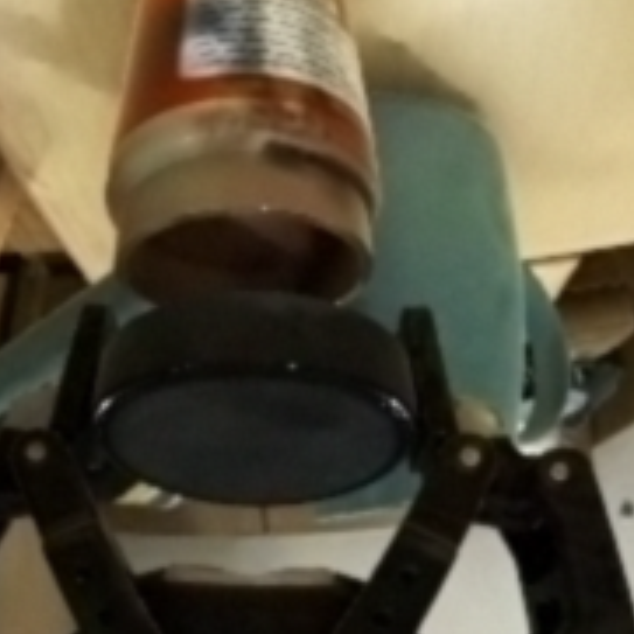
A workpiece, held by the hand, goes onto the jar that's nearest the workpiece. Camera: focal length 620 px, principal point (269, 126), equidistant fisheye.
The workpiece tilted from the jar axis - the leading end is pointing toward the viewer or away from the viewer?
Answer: Away
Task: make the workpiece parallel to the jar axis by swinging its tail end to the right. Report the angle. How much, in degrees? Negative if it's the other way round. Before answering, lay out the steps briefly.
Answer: Leading end at (254, 388)
10 mm back along its center line: (254, 424)
If it were straight, that would be at (255, 428)
The difference has a component of 1.7 px to the left
At about 4.35 px/mm, that's 1.7 / 4.35 = 0.4 mm
Its tail end leans asin(0.4 / 10) = 2° that way, so its leading end points to the right
Answer: 2
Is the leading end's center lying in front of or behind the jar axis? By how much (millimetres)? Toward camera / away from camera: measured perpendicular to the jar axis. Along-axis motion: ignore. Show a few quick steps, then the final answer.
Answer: Leading end at (254, 388), jar at (243, 279)
Gap along the axis ≈ 28.0 mm
Pushed straight on, it lands at (252, 285)
Its miss has a component of 6.3 px away from the viewer
Scale that way ≈ 1.73 px/mm
Offset = 6.3 / 1.73 = 3.6 mm
Answer: Behind, 3.6 mm
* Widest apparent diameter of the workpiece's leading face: 310 px
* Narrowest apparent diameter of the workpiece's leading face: 163 px
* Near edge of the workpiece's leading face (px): (256, 289)
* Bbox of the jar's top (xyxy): [112, 207, 374, 328]
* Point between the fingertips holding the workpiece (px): (256, 303)
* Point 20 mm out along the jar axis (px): (244, 352)
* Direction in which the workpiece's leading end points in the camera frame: [0.00, -0.56, 0.83]
